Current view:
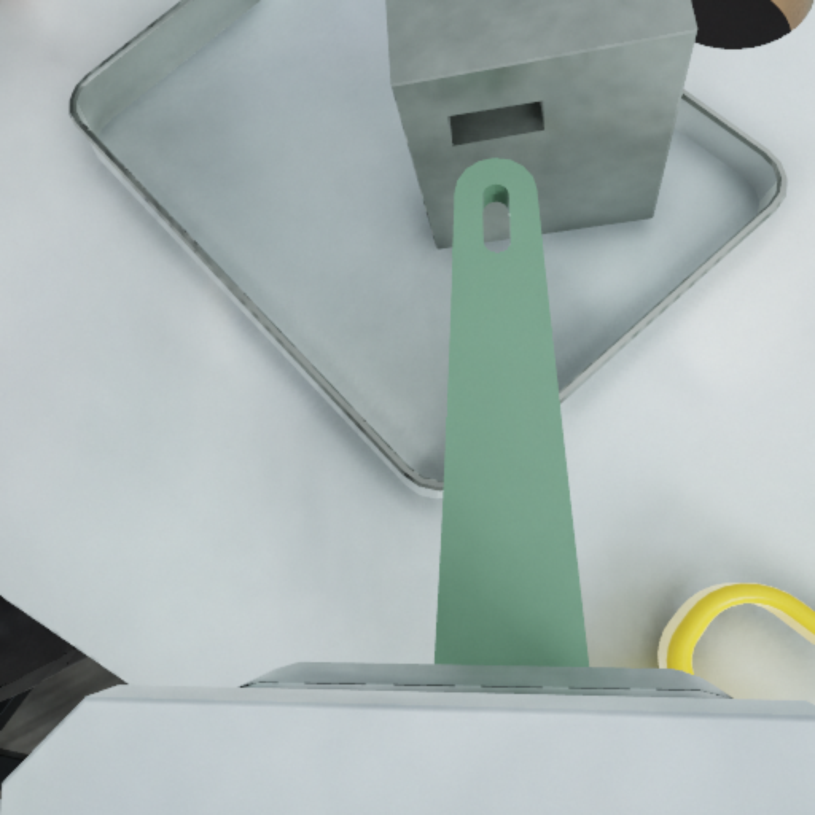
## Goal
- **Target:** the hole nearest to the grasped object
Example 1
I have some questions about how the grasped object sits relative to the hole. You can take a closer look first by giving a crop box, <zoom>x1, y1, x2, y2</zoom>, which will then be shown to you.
<zoom>250, 10, 740, 500</zoom>
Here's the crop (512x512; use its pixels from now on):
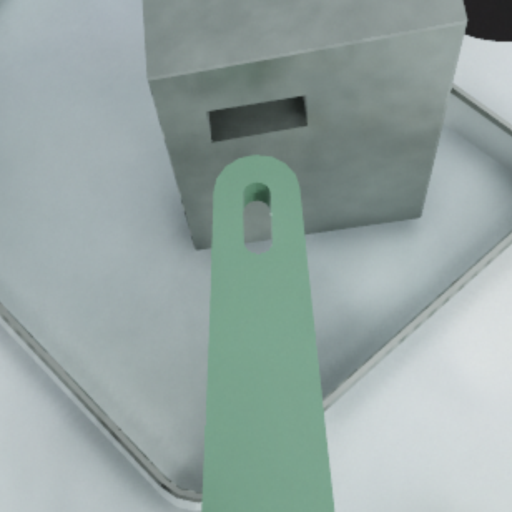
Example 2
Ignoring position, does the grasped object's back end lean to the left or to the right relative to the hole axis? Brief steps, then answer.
Leading end at (255, 164)
50 mm back along its center line: (261, 345)
If it were straight, that would be at (275, 345)
The difference has a component of 14.2 px to the left
At about 4.36 px/mm, that's 14.2 / 4.36 = 3.3 mm
Its back end leans asin(3.3 / 50) = 4° that way, so its leading end points to the right
=> Left
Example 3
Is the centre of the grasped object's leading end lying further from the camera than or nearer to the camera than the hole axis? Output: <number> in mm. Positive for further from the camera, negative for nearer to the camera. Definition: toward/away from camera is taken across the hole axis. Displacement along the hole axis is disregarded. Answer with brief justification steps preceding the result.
Leading end at (255, 164), hole at (257, 119)
Gap along the axis ≈ 15.1 mm
Pushed straight in, it lands at (249, 116)
Its miss has a component of 4.5 px nearer to the camera
Scale that way ≈ 2.6 px/mm
Offset = 4.5 / 2.6 = 1.7 mm
=> -1.7
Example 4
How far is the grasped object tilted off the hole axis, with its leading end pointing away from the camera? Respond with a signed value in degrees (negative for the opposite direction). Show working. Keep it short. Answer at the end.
Leading end at (255, 164)
50 mm back along its center line: (261, 345)
If it were straight, that would be at (275, 345)
The difference has a component of 1.3 px nearer to the camera
At about 1.73 px/mm, that's 1.3 / 1.73 = 0.8 mm
Its back end leans asin(0.8 / 50) = 1° that way, so its leading end points further from the camera
=> 1
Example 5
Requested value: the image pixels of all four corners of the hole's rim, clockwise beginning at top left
(205, 111), (307, 94), (307, 126), (211, 142)
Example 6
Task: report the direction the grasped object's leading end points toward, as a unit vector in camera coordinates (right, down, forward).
[0.01, -0.94, 0.33]
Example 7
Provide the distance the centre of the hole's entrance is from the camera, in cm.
21.8 cm
